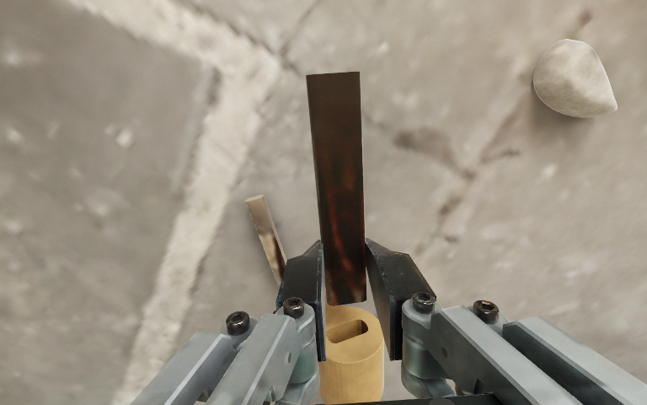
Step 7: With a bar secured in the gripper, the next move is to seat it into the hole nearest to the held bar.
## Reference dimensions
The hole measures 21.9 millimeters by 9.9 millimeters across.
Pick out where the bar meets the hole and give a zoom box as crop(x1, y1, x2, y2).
crop(210, 120, 450, 360)
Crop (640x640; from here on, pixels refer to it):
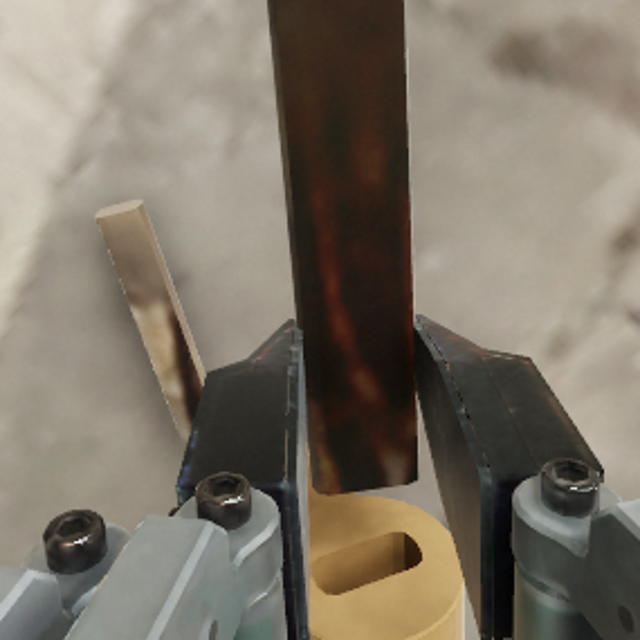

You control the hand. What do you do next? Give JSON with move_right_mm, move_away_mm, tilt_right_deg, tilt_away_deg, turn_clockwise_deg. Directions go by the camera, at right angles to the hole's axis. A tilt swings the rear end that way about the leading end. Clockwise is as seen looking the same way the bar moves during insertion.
{"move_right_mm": -0.6, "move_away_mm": 0.3, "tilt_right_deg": 0, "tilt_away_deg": 0, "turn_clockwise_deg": -13}

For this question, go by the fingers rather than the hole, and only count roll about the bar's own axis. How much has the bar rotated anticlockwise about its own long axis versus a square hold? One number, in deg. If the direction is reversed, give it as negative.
7
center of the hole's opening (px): (366, 561)
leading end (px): (365, 475)
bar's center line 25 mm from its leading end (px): (358, 356)
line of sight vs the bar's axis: 51 degrees
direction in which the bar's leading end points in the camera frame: [0.08, 0.93, 0.35]
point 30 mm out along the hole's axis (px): (359, 432)
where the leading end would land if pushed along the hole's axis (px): (370, 562)
